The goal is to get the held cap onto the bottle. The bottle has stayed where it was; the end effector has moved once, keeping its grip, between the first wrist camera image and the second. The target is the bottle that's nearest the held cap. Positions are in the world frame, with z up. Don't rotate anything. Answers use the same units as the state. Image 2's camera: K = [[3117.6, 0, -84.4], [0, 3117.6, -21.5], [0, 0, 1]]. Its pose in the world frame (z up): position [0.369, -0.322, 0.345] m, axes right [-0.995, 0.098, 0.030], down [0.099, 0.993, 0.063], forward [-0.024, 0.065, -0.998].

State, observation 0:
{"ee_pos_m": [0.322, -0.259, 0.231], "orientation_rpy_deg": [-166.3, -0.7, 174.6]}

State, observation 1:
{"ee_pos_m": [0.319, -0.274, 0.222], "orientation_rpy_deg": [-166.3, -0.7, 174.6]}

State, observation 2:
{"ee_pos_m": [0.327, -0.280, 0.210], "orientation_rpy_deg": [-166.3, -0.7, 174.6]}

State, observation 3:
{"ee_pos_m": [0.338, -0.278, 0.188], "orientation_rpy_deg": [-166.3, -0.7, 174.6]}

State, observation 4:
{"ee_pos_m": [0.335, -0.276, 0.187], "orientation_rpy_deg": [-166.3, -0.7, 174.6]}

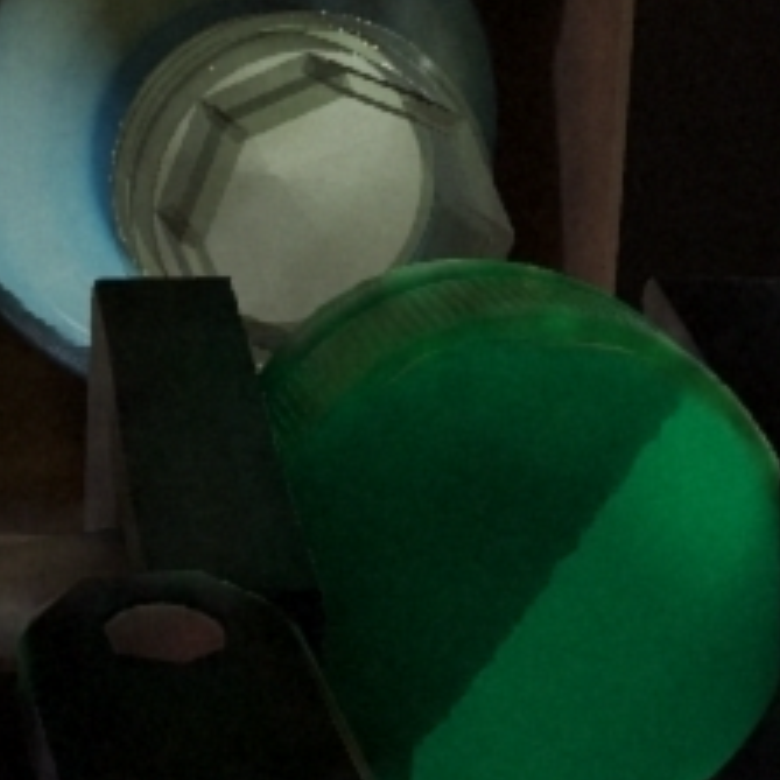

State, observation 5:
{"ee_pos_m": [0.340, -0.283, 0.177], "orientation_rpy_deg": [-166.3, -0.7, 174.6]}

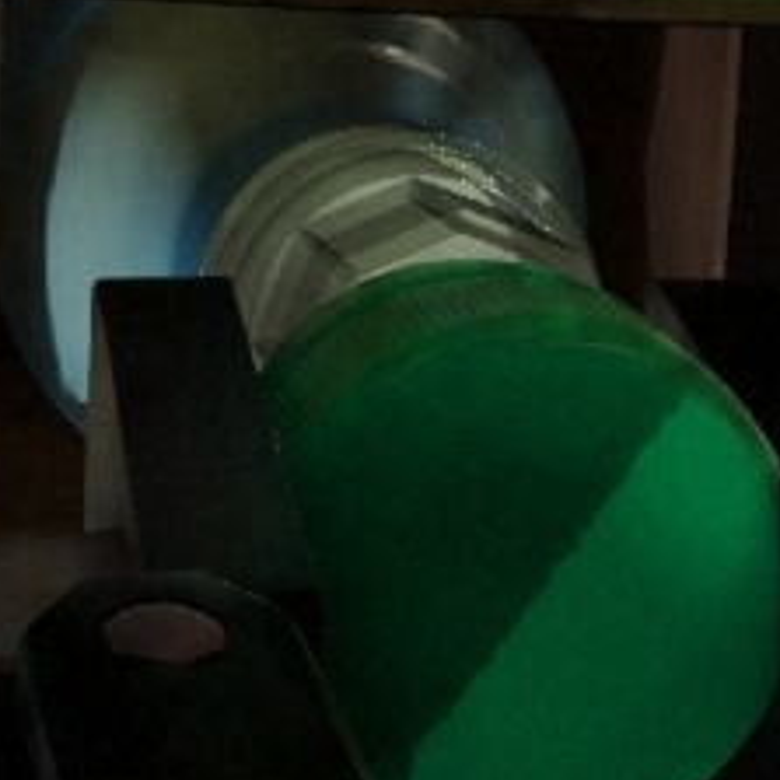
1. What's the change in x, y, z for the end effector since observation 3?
[0.002, -0.005, -0.011]
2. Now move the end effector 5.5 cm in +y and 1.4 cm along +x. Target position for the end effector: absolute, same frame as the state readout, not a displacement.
[0.354, -0.228, 0.177]
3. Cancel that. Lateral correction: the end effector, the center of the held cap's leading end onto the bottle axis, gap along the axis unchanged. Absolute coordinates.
[0.335, -0.284, 0.177]
